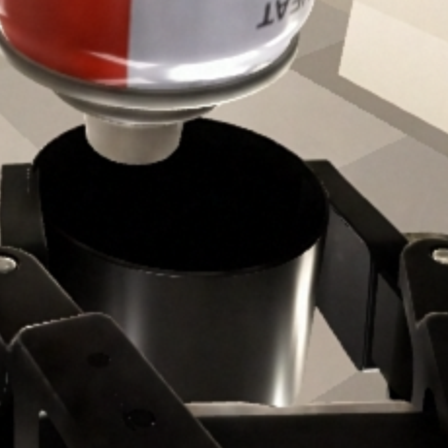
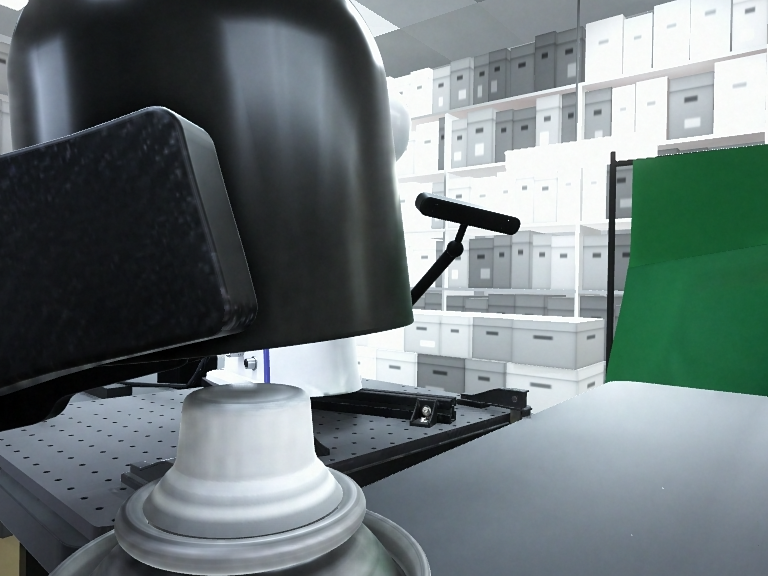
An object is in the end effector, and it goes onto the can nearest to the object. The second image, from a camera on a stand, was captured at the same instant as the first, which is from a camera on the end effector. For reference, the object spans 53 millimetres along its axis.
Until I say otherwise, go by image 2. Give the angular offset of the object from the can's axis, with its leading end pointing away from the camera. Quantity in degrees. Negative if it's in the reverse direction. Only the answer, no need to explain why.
-3

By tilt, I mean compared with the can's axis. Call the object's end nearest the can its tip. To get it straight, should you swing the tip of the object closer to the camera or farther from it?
farther

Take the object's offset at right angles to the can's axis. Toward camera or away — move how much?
8.1 mm toward the camera.

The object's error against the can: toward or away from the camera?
Away

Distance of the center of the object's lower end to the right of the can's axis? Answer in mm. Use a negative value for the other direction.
-1.6

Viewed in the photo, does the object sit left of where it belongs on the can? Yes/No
Yes
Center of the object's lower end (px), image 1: [172, 180]
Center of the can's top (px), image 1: [132, 138]
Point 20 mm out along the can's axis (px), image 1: [126, 222]
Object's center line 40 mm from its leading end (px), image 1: [162, 352]
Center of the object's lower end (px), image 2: [237, 340]
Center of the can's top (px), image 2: [248, 391]
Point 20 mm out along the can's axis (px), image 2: [251, 244]
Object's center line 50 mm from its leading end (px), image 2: [205, 7]
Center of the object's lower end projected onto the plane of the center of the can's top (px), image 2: [237, 381]
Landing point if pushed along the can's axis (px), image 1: [175, 153]

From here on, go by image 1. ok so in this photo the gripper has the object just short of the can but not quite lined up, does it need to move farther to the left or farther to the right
farther to the left

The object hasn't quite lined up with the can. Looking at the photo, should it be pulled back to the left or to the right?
It should be pulled back to the left.
